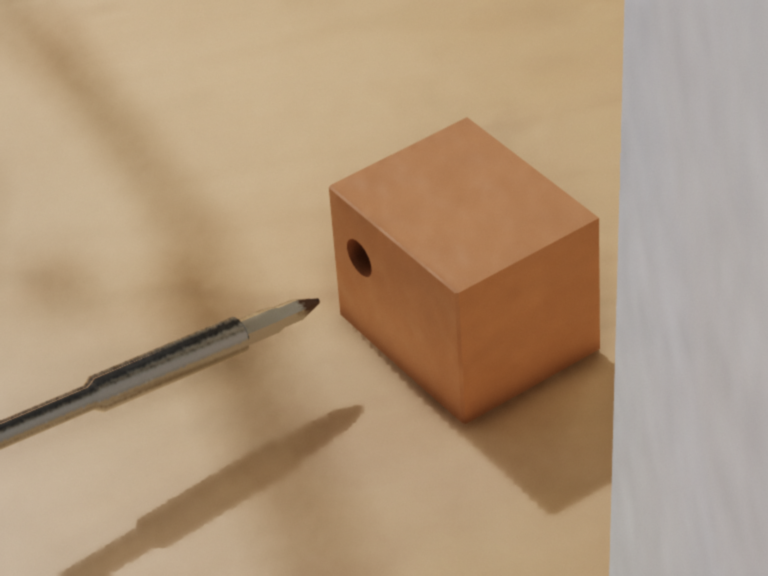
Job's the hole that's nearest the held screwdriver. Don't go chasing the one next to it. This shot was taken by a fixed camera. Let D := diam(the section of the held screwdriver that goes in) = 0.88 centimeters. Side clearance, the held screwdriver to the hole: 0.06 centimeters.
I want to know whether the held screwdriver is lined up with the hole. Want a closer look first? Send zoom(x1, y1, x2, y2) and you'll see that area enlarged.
zoom(170, 140, 440, 410)
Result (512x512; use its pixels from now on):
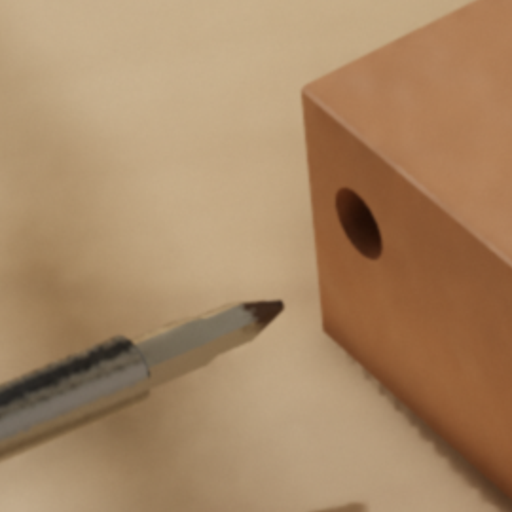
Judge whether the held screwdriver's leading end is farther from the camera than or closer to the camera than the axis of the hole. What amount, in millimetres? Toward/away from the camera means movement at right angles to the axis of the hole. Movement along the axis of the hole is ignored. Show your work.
Leading end at (281, 304), hole at (358, 223)
Gap along the axis ≈ 13.4 mm
Pushed straight in, it lands at (369, 258)
Its miss has a component of 6.9 px farther from the camera
Scale that way ≈ 3.3 px/mm
Offset = 6.9 / 3.3 = 2.1 mm
So: 2.1 mm farther
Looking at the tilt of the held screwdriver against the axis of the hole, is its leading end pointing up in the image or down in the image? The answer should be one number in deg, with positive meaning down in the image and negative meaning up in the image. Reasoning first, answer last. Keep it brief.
Leading end at (281, 304)
30 mm back along its center line: (75, 391)
If it were straight, that would be at (78, 410)
The difference has a component of 17.7 px up in the image
At about 8.29 px/mm, that's 17.7 / 8.29 = 2.1 mm
Its rear end leans asin(2.1 / 30) = 4° that way, so its leading end points down in the image
So: 4
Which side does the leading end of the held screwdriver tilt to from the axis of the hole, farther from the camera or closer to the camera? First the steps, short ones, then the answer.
If it were straight, the held screwdriver would be seen about 67° from end-on
It's seen about 63° from end-on
Its rear end leans 67 - 63 = 4° closer to the camera, so its leading end points farther from the camera
So: farther
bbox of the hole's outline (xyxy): [335, 187, 382, 259]
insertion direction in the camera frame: [0.81, -0.42, 0.41]
